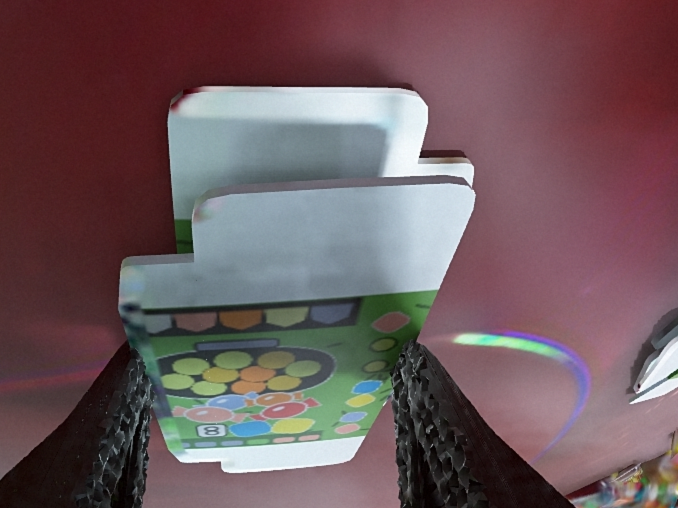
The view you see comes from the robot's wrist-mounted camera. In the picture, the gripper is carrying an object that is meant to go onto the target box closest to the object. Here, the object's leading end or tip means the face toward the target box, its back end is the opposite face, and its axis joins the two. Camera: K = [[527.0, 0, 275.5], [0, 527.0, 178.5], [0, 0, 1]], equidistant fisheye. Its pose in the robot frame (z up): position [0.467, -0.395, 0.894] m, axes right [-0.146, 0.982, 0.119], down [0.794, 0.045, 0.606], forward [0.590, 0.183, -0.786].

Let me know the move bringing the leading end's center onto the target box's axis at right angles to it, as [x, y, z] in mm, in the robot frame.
[-7.6, 8.9, 0.0]
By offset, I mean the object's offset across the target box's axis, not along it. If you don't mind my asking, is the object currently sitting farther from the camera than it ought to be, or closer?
farther
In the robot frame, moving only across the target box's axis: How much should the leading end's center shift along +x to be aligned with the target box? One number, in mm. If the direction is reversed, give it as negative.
-7.6
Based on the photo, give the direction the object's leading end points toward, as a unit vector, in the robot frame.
[-0.07, -0.01, -1.00]
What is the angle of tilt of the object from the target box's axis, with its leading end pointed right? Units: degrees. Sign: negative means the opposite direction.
1
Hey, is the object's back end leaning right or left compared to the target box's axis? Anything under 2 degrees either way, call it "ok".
ok
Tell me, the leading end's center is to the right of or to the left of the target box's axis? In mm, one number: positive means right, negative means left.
-10.6
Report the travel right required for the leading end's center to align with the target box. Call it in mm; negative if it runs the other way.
10.6
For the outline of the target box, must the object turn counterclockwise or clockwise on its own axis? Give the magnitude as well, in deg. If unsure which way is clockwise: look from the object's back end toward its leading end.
1 degree clockwise
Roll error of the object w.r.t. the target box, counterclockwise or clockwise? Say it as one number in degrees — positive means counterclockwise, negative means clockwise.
1
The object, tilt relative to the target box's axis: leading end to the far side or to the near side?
near side
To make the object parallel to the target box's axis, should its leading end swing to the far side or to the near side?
far side
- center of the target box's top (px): [310, 333]
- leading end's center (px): [275, 386]
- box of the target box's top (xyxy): [167, 90, 474, 446]
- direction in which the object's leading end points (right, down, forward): [-0.12, -0.66, 0.74]
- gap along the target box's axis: 10.5 mm
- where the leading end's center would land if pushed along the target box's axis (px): [270, 351]
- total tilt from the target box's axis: 4 degrees
